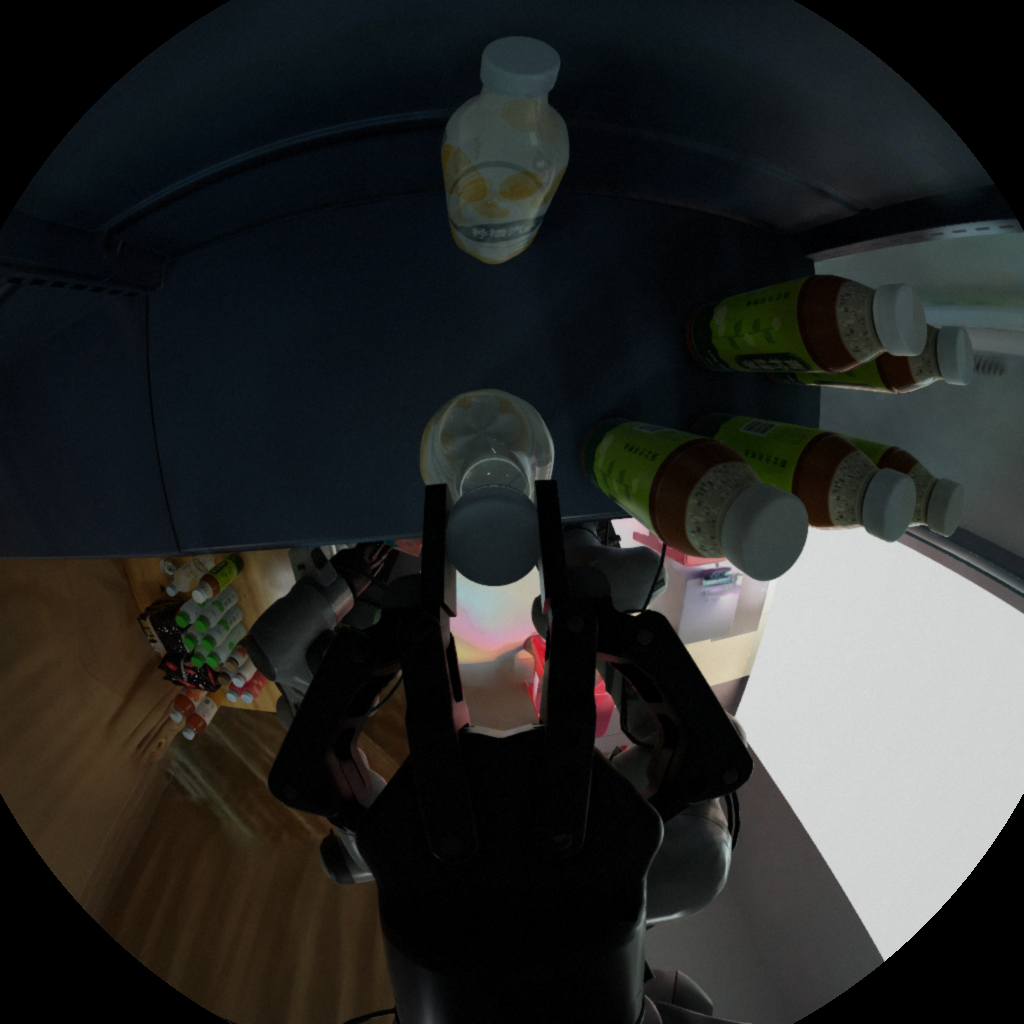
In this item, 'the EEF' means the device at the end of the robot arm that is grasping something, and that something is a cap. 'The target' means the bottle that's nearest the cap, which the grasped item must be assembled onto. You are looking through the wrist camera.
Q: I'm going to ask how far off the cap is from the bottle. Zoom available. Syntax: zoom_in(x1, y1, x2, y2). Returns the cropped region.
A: zoom_in(390, 400, 620, 630)
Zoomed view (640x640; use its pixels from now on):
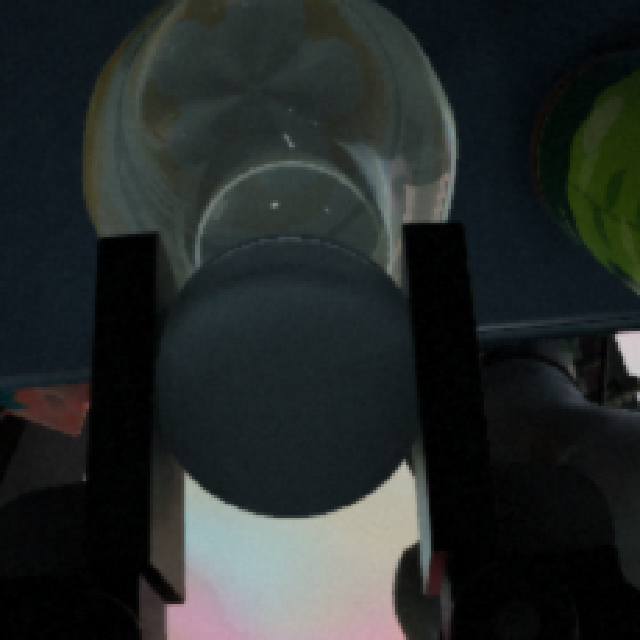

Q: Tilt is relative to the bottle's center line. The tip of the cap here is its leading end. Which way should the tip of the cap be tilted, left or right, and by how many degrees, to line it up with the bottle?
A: Left, 3 degrees

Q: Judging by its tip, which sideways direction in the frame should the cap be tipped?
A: Left

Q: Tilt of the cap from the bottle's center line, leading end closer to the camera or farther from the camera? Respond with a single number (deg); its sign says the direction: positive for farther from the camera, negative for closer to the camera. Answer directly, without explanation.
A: 1

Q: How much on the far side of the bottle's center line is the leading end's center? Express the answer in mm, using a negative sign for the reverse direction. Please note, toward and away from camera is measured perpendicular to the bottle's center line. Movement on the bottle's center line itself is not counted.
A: 10.9

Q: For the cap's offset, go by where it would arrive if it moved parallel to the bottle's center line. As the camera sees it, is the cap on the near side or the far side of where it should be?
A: the far side

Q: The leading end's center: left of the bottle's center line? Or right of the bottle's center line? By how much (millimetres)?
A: 1.7 mm left
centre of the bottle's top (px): (290, 257)
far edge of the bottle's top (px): (305, 356)
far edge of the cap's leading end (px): (309, 467)
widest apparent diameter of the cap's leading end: 253 px
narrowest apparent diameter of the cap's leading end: 237 px
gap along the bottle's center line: 2.4 mm
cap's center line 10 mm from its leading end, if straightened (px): (295, 384)
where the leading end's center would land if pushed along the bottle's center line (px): (289, 346)
